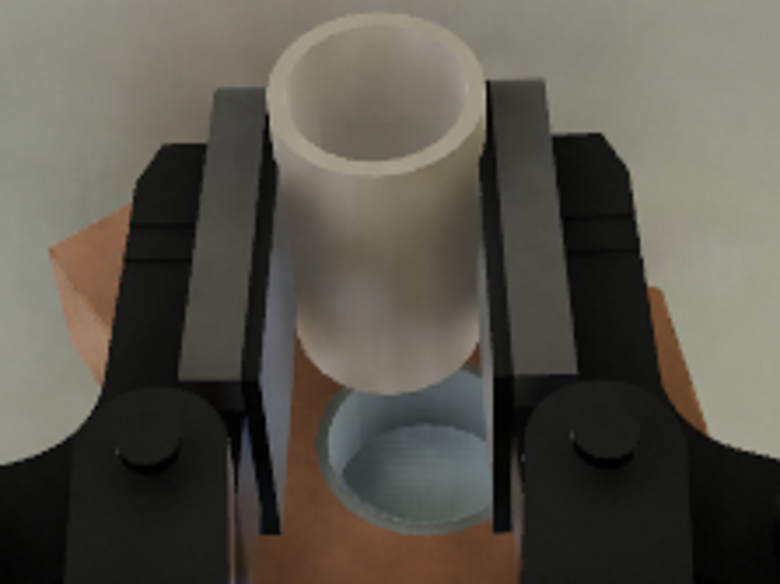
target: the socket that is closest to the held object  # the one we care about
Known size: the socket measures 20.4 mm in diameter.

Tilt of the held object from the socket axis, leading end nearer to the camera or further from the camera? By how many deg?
5° further
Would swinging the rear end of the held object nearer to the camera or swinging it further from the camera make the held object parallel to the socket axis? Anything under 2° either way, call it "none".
Further
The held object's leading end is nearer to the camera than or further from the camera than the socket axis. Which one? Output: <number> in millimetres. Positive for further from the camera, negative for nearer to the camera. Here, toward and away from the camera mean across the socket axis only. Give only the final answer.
5
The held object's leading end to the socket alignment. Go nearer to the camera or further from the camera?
Nearer
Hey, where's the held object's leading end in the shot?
(389, 313)
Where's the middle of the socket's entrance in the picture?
(425, 441)
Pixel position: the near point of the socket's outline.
(429, 524)
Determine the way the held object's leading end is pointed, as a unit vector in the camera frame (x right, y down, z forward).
[0.07, 0.64, 0.77]
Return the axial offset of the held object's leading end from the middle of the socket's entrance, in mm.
15
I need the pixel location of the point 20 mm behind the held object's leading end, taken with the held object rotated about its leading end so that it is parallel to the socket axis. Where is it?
(382, 176)
